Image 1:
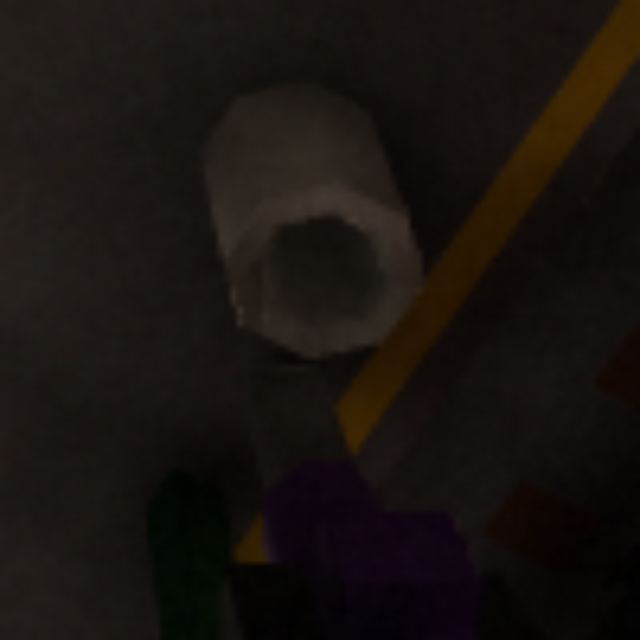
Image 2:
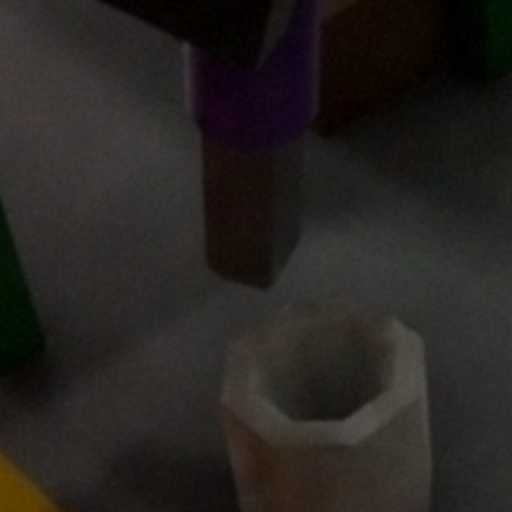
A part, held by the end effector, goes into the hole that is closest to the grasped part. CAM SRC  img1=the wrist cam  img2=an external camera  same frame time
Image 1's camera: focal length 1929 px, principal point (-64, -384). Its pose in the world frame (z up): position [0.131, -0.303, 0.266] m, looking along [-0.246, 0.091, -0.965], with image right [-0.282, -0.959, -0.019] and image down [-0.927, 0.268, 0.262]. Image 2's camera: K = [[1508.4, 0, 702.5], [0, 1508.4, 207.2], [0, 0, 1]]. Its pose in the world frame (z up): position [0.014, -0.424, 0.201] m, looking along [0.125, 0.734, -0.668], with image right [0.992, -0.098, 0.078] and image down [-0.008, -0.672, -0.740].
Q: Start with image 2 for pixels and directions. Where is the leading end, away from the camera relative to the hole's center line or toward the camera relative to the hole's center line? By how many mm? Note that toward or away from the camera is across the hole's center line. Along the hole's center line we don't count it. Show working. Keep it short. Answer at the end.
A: Image 2: leading end at (254, 269), hole at (323, 369)
Image 1: leading end at (280, 389), hole at (324, 273)
Let g be the gap along the axis, d the offset away from image 2's camera, and s the offset to the right in image 2
s ≈ -5.9 mm
In image 2 it looks 12.5 mm out along the axis: 0.67 g + 0.74 d + 0.02 s = 12.5
In image 1 it looks -8.5 mm across the axis (right is positive): -0.98 d - 0.19 s = -8.5
Solving: g = 8.0 mm, d = 9.8 mm
So: 9.8 mm away

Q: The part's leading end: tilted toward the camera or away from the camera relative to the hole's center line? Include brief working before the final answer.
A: If it were straight, the part would be seen about 46° from end-on
It's seen about 42° from end-on
Its tail end leans 46 - 42 = 4° toward the camera, so its leading end points away from the camera
So: away

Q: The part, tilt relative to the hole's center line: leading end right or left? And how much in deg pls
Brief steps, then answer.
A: Leading end at (254, 269)
20 mm back along its center line: (252, 140)
If it were straight, that would be at (231, 133)
The difference has a component of 20.3 px right
At about 9.9 px/mm, that's 20.3 / 9.9 = 2.1 mm
Its tail end leans asin(2.1 / 20) = 6° that way, so its leading end points left
So: 6° left
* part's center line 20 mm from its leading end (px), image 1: (313, 493)
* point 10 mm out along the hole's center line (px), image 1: (340, 326)
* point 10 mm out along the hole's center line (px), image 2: (315, 308)
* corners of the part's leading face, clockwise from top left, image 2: (238, 241), (294, 257), (271, 298), (213, 281)
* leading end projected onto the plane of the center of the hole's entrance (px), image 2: (262, 317)
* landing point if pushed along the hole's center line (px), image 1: (270, 345)
